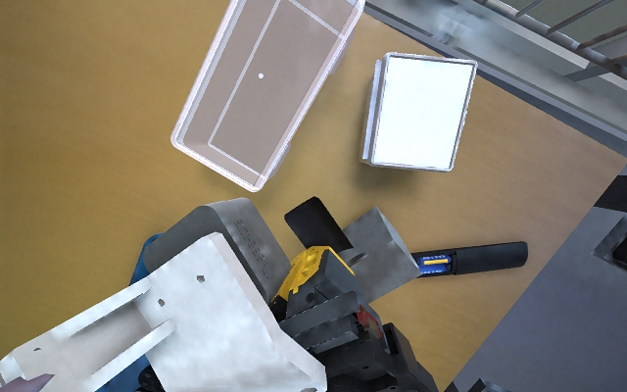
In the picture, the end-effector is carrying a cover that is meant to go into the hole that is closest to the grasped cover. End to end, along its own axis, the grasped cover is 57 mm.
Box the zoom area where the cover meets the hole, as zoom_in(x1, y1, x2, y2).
zoom_in(250, 170, 390, 310)
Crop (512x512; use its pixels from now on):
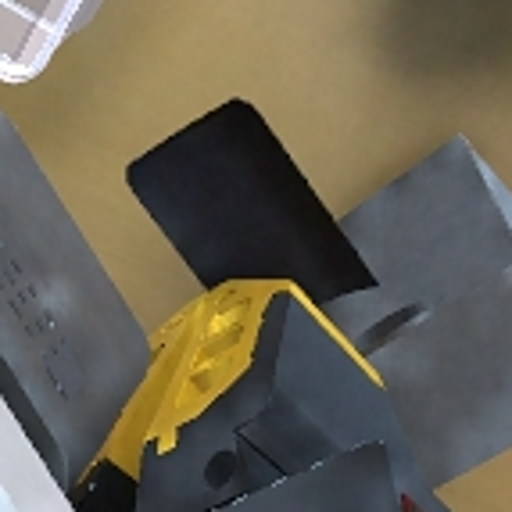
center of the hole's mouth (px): (378, 330)
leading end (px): (315, 312)
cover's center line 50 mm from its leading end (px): (197, 153)
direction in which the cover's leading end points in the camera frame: [0.57, 0.80, 0.18]
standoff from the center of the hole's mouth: 15 mm
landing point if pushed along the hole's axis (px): (353, 354)
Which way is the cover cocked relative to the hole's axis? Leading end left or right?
left
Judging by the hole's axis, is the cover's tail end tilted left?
no
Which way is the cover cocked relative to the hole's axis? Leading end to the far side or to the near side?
far side
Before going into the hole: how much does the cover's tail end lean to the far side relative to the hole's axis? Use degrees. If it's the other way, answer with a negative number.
-2
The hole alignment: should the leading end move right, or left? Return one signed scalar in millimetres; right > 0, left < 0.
9
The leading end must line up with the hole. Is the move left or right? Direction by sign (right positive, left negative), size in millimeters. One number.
9
